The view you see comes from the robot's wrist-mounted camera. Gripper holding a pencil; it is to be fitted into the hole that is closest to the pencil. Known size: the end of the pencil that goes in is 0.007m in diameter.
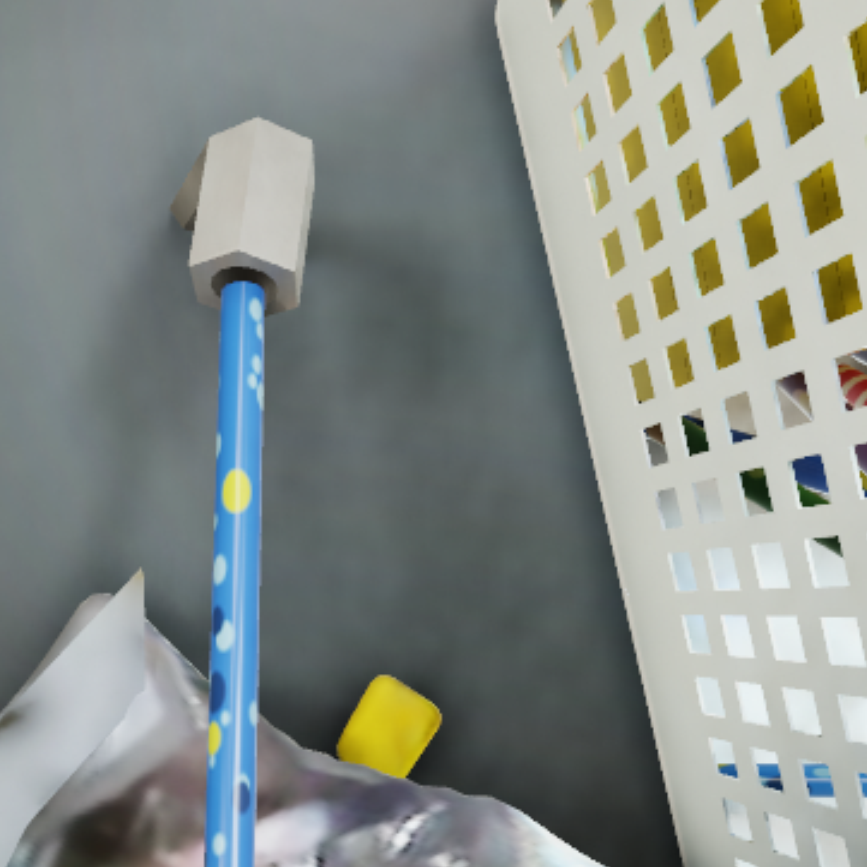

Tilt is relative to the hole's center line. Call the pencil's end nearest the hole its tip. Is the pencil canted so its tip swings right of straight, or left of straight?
Left
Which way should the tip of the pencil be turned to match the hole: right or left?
Right
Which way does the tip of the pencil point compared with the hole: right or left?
Left
